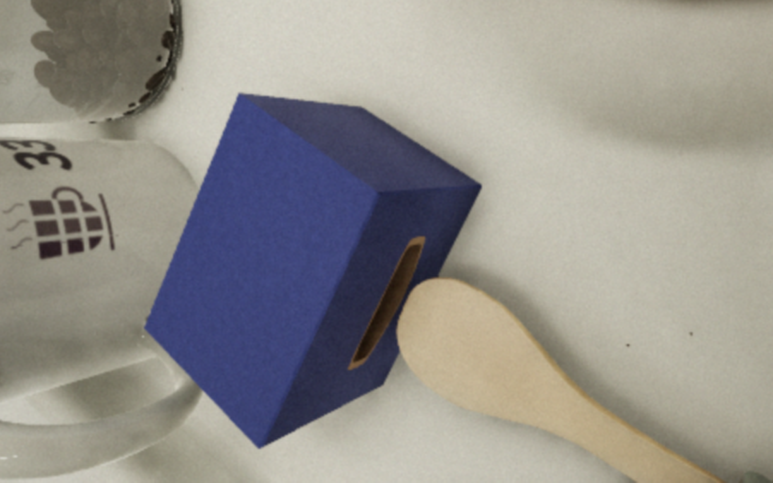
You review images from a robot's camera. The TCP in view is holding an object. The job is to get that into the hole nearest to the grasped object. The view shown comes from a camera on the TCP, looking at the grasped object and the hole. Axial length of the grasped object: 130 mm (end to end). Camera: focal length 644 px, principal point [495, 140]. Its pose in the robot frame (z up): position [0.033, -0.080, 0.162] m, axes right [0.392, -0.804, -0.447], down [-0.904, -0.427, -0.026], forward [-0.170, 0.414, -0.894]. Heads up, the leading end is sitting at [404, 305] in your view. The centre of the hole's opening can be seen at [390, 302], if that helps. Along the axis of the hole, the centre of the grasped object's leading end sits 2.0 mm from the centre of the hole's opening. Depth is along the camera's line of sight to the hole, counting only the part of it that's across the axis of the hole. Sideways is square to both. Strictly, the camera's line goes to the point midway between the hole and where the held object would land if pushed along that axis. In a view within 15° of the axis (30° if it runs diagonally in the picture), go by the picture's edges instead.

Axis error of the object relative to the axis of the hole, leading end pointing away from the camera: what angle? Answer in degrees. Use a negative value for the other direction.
-3
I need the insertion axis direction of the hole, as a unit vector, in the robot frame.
[0.05, 1.00, 0.00]
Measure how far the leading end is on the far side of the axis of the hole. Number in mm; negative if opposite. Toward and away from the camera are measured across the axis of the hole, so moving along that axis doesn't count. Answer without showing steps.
4
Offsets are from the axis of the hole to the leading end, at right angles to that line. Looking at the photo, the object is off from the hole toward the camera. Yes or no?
No
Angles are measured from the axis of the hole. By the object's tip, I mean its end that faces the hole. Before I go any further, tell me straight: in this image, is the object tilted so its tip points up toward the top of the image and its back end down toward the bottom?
No
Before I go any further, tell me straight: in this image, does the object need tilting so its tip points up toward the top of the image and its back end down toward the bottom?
Yes
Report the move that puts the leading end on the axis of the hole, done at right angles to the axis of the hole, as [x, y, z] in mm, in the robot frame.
[0.6, 0.0, 4.5]
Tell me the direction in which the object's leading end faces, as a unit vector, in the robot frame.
[0.00, 1.00, 0.09]
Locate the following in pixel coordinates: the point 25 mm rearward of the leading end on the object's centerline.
[484, 356]
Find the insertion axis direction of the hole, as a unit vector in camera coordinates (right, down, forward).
[-0.78, -0.48, 0.40]
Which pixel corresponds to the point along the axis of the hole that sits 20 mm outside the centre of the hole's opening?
[448, 350]
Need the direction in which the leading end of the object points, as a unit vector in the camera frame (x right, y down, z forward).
[-0.84, -0.43, 0.33]
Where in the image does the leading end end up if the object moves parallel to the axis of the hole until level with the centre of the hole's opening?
[399, 300]
